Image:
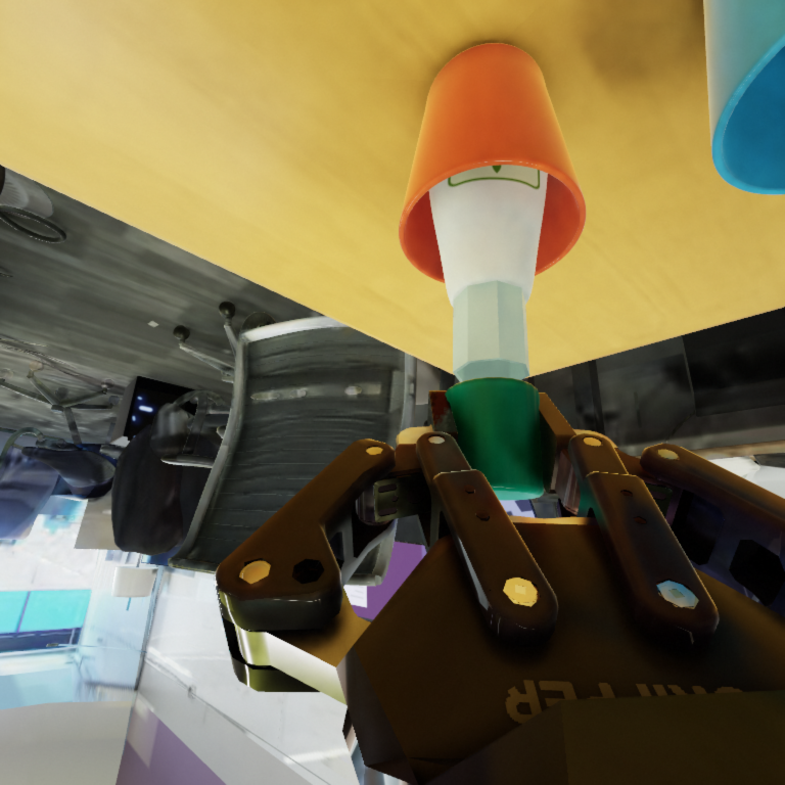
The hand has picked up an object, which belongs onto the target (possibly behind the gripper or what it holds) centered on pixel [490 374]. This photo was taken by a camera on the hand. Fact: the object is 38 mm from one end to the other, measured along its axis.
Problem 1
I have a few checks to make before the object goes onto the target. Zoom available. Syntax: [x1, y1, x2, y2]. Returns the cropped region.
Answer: [380, 340, 610, 570]
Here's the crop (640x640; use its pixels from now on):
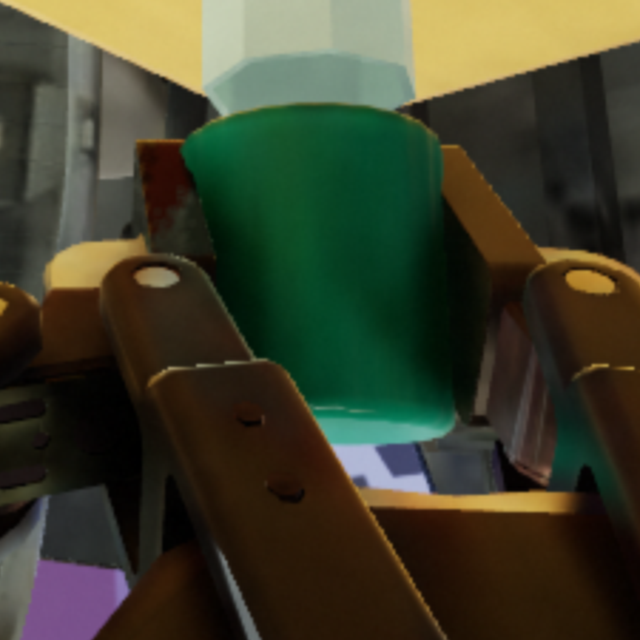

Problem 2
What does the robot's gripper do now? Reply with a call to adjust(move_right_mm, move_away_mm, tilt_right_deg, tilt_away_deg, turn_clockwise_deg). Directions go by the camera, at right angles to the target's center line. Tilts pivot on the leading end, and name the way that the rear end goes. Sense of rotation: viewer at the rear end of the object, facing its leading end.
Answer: adjust(0.4, -0.5, 0, -1, 0)

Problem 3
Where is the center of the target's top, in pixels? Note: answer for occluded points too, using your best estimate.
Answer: [308, 93]

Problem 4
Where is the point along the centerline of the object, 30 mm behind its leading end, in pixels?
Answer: [314, 366]

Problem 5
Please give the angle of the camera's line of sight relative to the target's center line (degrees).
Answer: 67°

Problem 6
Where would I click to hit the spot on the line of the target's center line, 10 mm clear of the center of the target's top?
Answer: [310, 162]

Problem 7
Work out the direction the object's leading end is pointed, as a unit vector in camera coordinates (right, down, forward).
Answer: [0.05, -0.94, 0.34]

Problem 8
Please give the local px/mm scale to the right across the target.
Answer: 7.5

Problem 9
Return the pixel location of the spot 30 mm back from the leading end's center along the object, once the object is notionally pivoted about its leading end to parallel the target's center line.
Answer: [313, 365]

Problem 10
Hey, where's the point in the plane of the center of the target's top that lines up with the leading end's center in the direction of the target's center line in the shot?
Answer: [305, 95]
